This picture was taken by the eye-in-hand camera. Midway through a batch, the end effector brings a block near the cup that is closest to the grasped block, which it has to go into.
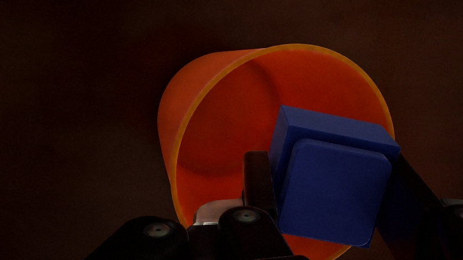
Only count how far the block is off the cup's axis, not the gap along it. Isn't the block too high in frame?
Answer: Yes
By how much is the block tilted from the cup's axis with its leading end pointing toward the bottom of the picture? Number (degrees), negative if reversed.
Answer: -6
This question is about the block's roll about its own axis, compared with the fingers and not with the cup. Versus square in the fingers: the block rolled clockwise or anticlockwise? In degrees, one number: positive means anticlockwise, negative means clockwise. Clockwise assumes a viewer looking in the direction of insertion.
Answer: -11
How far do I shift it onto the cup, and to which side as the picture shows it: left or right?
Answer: 6 mm to the left
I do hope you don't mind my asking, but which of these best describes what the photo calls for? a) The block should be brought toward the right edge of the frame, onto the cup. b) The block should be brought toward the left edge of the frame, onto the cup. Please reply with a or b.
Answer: b
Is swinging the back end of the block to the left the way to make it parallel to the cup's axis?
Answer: no
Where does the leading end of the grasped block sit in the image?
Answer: (317, 162)
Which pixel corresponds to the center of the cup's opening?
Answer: (289, 164)
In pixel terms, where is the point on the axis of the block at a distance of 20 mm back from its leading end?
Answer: (331, 190)
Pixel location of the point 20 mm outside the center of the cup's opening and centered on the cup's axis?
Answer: (316, 184)
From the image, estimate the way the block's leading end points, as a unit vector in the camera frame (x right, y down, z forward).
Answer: [-0.05, -0.28, 0.96]
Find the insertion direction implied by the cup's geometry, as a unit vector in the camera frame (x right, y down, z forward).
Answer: [-0.30, -0.18, 0.94]
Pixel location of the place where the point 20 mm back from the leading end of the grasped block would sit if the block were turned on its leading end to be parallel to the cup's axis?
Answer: (349, 183)
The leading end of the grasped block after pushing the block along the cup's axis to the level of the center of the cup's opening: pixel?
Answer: (306, 155)
